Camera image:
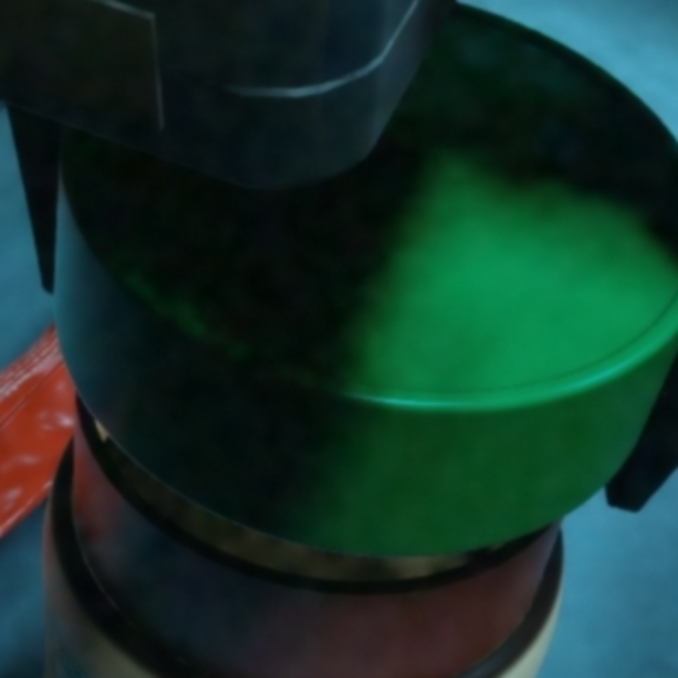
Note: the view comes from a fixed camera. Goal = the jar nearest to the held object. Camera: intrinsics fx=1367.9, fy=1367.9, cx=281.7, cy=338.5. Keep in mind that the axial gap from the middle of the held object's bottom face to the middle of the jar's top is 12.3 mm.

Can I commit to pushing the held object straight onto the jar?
Not yet. Tilt the held object's tail end 4 deg away from the camera, pivoting on its lower end. Move the held object 1 mm left. Then guide it straight on.
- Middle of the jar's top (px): (333, 389)
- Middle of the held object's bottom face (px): (357, 309)
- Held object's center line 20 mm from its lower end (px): (389, 167)
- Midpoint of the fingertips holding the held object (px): (351, 381)
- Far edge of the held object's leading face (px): (390, 133)
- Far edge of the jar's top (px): (362, 237)
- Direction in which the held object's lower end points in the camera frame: [-0.12, 0.69, 0.71]
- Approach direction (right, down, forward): [-0.11, 0.74, 0.66]
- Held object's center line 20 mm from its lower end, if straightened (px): (386, 158)
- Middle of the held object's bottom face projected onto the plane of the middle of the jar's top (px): (341, 389)
